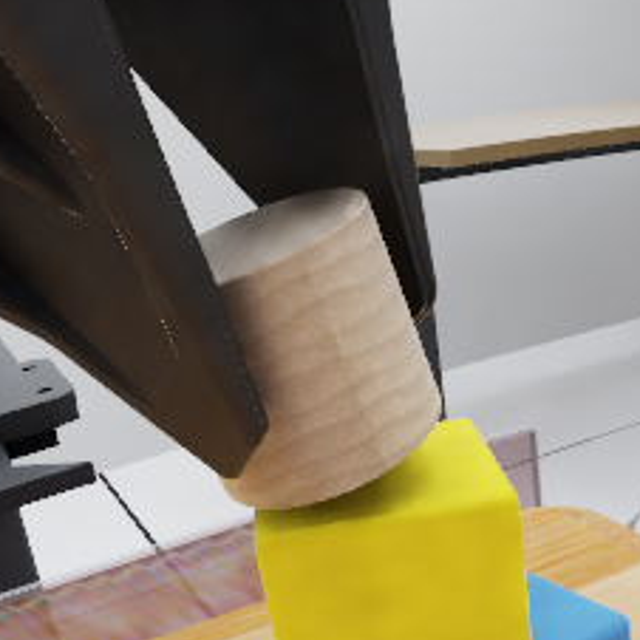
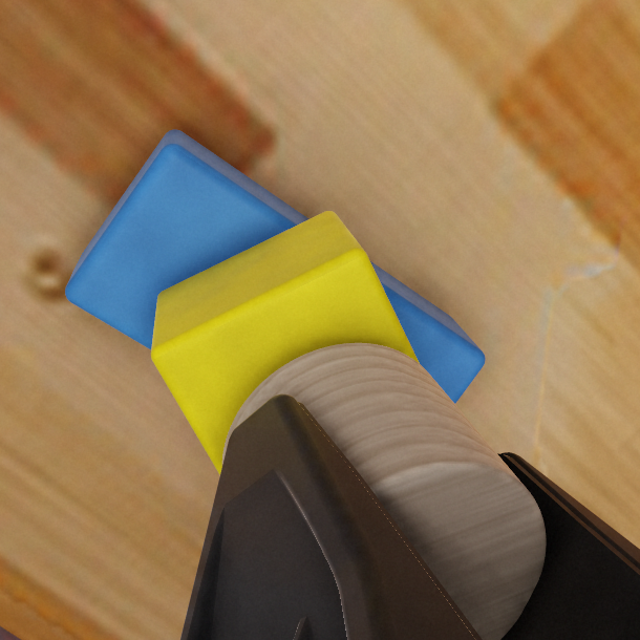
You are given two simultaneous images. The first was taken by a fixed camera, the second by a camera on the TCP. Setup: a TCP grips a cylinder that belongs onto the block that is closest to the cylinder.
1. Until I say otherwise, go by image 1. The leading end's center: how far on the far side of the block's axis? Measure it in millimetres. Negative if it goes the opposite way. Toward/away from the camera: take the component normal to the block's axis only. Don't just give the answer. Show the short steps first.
Image 1: leading end at (331, 440), block at (373, 469)
Image 2: leading end at (338, 446), block at (312, 404)
Let g be the gap along the axis, d the offset away from image 1's camera, and s the offset to the right in image 1
s ≈ -4.9 mm
In image 1 it looks 4.6 mm out along the axis: 0.93 g + 0.37 d + 0.01 s = 4.6
In image 2 it looks 1.5 mm across the axis (right is positive): -0.99 d - 0.13 s = 1.5
Solving: g = 5.3 mm, d = -0.9 mm
Final answer: -0.9
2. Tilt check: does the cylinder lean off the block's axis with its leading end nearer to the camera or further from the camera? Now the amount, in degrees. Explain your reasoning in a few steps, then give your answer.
If it were straight, the cylinder would be seen about 70° from end-on
It's seen about 65° from end-on
Its tail end leans 70 - 65 = 5° nearer to the camera, so its leading end points further from the camera
Final answer: 5° further
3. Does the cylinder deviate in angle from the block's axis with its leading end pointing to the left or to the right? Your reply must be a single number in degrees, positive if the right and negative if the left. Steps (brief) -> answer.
Leading end at (331, 440)
20 mm back along its center line: (273, 304)
If it were straight, that would be at (308, 291)
The difference has a component of 35.8 px to the left
At about 8.09 px/mm, that's 35.8 / 8.09 = 4.4 mm
Its tail end leans asin(4.4 / 20) = 13° that way, so its leading end points to the right
Final answer: 13
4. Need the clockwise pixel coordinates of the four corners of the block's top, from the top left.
(251, 450), (471, 413), (521, 492), (251, 539)
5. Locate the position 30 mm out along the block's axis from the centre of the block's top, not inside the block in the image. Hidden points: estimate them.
(341, 247)
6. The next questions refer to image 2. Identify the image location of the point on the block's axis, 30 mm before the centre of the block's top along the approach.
(344, 502)
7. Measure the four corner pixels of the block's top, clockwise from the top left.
(145, 353), (364, 245), (462, 449), (263, 553)
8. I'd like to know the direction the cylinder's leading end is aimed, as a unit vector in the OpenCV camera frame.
[-0.41, -0.40, 0.82]
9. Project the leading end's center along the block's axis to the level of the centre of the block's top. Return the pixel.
(332, 431)
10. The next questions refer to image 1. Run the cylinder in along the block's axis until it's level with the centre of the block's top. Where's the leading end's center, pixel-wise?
(337, 477)
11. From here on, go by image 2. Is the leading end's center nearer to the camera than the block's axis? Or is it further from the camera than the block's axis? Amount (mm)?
4.8 mm further
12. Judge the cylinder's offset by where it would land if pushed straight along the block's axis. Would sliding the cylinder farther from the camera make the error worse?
Yes
